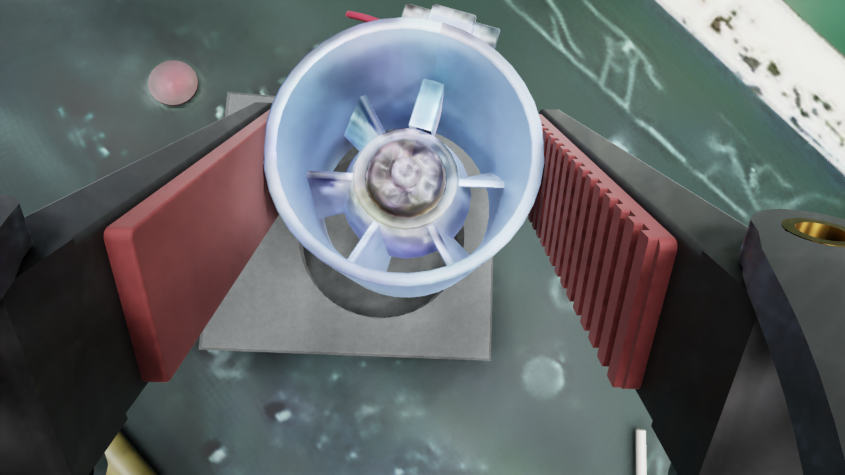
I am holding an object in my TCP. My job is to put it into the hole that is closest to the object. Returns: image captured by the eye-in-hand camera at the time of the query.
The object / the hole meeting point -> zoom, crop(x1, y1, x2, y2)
crop(220, 60, 570, 410)
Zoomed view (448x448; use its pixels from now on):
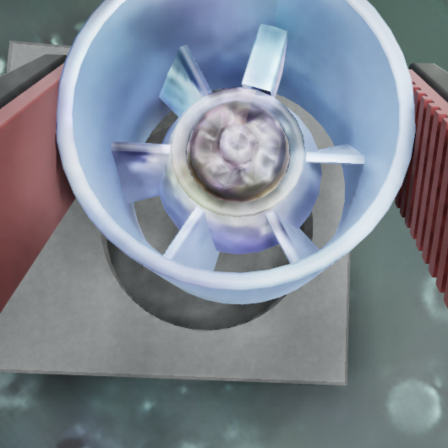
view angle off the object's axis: 13.1°
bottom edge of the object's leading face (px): [238, 304]

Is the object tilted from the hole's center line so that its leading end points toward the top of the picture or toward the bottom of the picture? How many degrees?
down, 1.1°

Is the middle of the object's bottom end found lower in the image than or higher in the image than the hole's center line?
higher

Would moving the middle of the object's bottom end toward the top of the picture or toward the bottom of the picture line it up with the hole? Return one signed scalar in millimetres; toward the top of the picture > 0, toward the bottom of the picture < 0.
-4
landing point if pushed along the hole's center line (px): [231, 209]

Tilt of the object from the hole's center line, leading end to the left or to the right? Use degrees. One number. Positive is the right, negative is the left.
5.1

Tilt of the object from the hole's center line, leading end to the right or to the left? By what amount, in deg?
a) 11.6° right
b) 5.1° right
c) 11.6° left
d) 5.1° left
b
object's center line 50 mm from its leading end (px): [237, 119]
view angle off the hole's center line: 9.1°
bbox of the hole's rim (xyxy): [100, 120, 313, 330]
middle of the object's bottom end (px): [239, 188]
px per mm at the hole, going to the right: 3.5

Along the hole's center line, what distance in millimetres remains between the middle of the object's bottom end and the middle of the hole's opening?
Unclear when looking along the axis: probably 18 to 38 mm. A side view would settle it.
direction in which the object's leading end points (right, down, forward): [-0.02, 0.17, 0.99]
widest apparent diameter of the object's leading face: 231 px
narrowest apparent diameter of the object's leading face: 224 px
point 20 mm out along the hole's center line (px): [211, 210]
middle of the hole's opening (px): [208, 222]
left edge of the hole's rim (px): [100, 220]
